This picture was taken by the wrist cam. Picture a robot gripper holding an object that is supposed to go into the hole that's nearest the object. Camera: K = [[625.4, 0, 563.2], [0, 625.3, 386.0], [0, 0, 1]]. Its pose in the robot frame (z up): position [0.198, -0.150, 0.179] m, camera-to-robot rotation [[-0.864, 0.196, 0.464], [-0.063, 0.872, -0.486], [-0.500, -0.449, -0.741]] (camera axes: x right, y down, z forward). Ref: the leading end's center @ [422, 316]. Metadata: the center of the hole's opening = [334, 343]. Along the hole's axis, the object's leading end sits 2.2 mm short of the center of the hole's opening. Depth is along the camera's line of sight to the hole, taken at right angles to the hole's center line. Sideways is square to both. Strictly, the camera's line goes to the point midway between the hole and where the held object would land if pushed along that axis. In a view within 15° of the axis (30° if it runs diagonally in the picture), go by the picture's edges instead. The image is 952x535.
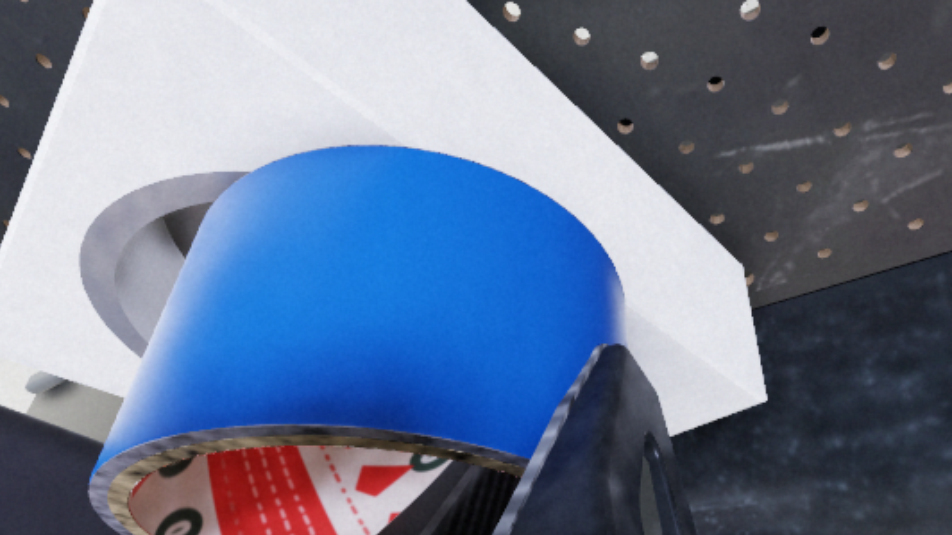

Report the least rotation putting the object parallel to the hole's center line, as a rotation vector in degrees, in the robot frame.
[-1, 0, -1]
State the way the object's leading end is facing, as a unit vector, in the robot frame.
[0.07, -1.00, -0.01]
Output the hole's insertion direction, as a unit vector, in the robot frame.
[0.06, -1.00, 0.00]
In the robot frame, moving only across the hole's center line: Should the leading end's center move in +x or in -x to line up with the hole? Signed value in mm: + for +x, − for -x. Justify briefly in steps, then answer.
Move right ≈ -16.8 mm, along [-0.63, -0.04, -0.77]
Move away from the camera ≈ 20.1 mm, along [0.77, 0.05, -0.64]
x: -16.8 × -0.63 + 20.1 × 0.77 = 26.1 mm
Answer: 26.1
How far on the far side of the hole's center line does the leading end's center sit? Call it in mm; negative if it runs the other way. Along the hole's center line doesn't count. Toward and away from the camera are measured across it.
-20.1
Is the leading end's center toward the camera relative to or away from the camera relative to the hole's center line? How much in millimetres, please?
Toward, 20.1 mm
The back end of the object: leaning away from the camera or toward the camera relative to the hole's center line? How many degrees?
Toward, 1 degree
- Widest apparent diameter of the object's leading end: 433 px
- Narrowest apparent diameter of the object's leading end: 263 px
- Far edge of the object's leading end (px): [394, 410]
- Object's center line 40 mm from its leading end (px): [393, 499]
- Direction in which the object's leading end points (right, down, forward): [0.00, -0.85, 0.53]
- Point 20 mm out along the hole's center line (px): [315, 421]
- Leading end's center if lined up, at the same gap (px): [332, 351]
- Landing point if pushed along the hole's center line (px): [423, 308]
